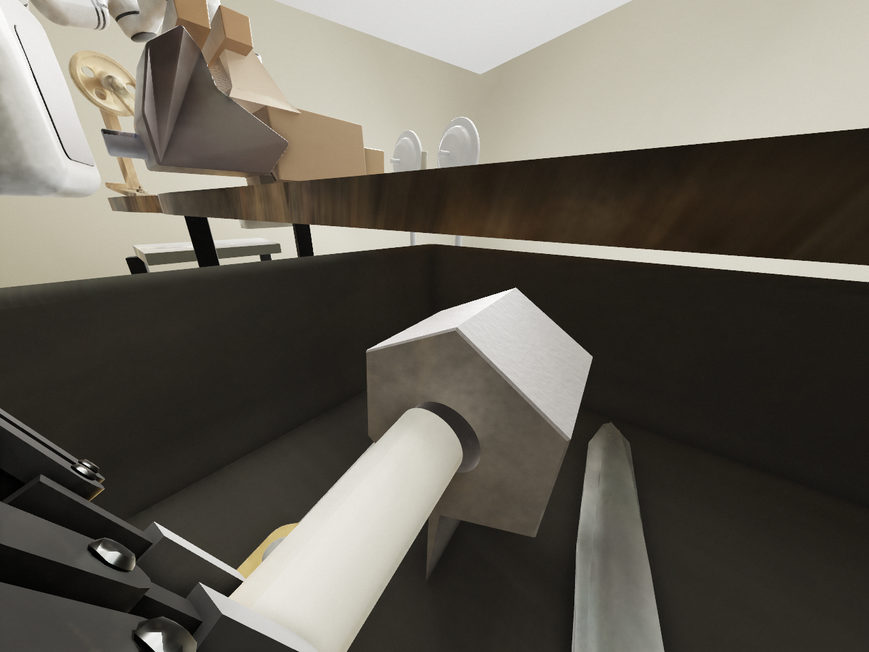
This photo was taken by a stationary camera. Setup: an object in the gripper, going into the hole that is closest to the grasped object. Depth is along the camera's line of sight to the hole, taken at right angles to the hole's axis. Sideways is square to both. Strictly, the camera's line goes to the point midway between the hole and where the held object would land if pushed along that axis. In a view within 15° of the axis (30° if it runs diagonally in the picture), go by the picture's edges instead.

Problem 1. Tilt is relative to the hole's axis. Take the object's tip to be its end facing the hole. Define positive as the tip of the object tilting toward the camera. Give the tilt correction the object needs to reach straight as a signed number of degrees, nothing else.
-2.8
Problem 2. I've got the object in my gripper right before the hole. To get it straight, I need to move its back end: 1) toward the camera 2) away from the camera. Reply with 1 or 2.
1
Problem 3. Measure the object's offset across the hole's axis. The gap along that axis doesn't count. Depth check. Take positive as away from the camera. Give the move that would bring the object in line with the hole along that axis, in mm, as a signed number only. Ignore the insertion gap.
+1
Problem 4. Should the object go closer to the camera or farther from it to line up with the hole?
Farther
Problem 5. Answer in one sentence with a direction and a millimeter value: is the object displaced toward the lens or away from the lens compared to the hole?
It is displaced 1 mm toward the lens.
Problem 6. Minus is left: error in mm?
-2 mm
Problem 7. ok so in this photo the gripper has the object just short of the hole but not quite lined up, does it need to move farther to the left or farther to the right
farther to the right
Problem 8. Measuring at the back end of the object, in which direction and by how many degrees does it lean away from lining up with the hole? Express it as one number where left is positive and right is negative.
-2.8°
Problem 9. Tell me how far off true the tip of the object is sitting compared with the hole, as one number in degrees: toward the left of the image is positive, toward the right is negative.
2.8°
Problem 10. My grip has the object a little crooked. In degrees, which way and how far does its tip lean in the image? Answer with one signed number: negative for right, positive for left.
2.8°
